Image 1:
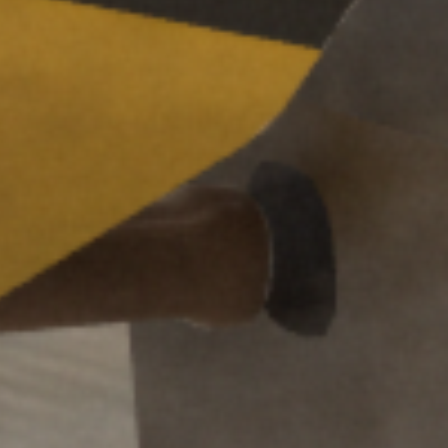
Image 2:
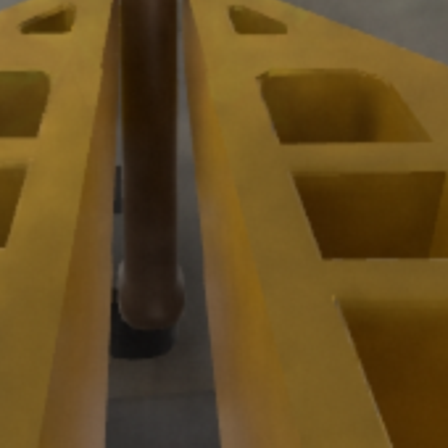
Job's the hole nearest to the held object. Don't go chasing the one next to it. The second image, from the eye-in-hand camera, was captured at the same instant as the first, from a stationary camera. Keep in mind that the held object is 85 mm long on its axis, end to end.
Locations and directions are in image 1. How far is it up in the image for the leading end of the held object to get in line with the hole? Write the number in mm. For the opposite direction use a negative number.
-0.3
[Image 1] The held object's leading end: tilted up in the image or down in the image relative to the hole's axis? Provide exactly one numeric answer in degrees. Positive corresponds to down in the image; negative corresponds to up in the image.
5.9
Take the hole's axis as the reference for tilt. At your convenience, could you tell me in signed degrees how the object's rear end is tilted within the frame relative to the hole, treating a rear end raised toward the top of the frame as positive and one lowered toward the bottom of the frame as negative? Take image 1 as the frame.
+5.9°
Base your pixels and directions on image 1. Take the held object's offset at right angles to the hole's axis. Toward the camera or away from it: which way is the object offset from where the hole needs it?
Away
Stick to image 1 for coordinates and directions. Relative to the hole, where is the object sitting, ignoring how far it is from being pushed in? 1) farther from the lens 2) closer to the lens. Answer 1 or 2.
1
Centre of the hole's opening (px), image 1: [291, 249]
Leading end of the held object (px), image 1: [246, 252]
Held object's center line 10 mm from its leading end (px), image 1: [93, 266]
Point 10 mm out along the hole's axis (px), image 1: [139, 280]
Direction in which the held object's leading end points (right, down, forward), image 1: [0.87, -0.08, 0.48]
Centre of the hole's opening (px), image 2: [136, 320]
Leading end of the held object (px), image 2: [151, 303]
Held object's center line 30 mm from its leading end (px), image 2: [148, 87]
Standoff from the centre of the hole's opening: 1.9 mm
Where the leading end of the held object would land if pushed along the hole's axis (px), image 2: [151, 317]
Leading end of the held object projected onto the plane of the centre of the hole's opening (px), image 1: [275, 246]
